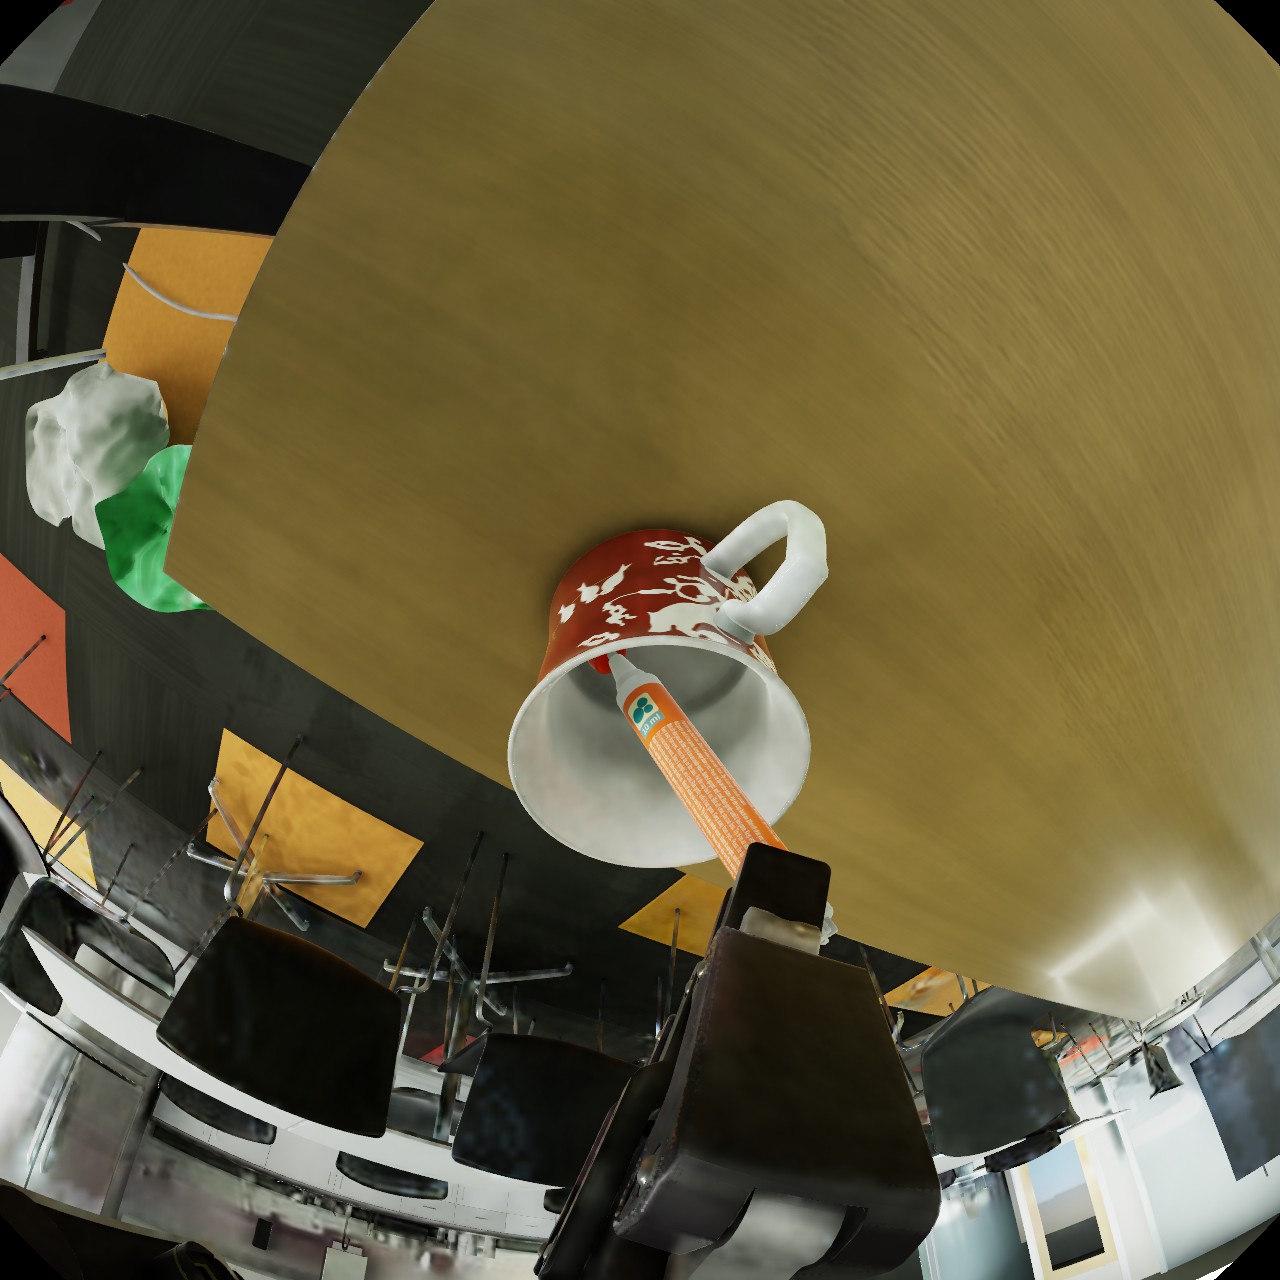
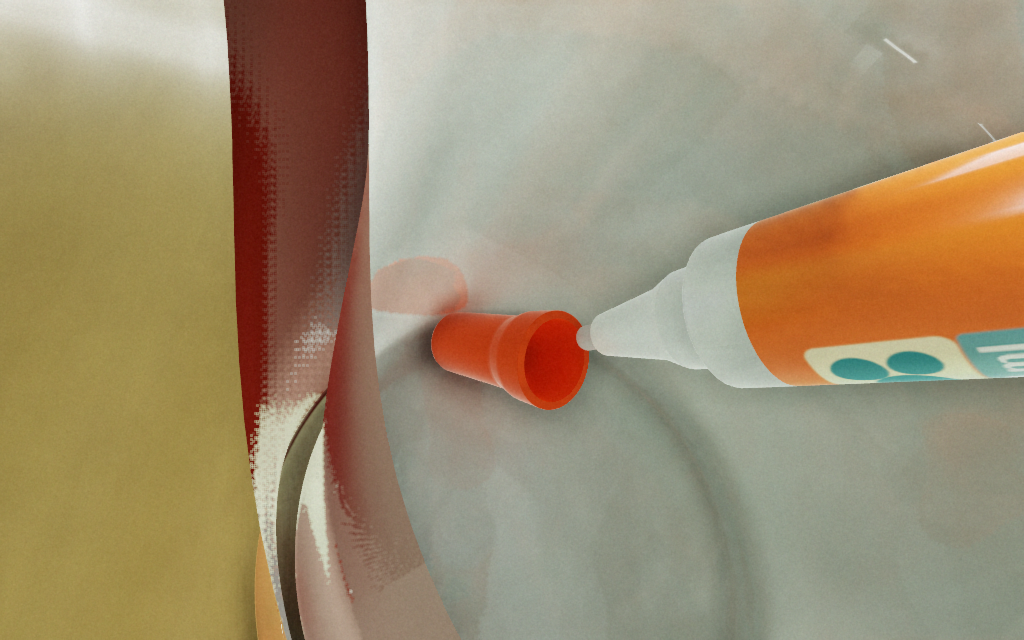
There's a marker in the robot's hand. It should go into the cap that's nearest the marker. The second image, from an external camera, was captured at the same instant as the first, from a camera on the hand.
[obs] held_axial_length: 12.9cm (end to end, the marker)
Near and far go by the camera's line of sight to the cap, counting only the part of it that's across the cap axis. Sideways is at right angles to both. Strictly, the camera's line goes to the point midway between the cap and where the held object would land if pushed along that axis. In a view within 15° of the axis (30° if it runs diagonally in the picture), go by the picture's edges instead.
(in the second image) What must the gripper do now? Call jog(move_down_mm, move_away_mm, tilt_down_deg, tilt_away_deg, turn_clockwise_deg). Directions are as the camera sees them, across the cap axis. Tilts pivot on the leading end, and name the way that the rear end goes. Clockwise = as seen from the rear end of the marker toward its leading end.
jog(3.9, -2.4, 12, 9, 0)
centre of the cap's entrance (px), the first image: (610, 657)
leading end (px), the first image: (610, 653)
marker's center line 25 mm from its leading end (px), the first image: (638, 692)
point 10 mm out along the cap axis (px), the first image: (627, 669)
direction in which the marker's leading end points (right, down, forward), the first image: [-0.42, -0.53, 0.74]
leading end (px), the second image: (582, 338)
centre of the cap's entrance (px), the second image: (555, 360)
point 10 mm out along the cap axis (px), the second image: (607, 370)
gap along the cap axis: 3 mm
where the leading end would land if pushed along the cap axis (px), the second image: (570, 337)
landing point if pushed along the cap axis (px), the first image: (606, 650)
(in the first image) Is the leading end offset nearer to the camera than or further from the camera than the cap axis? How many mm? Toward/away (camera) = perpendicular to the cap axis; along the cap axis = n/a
4 mm nearer
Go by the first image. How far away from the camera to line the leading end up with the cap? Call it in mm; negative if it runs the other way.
4
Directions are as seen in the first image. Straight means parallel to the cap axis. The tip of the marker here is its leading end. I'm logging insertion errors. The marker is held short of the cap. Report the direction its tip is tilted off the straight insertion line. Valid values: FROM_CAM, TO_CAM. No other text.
FROM_CAM
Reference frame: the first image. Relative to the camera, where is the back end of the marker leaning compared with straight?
Toward the camera
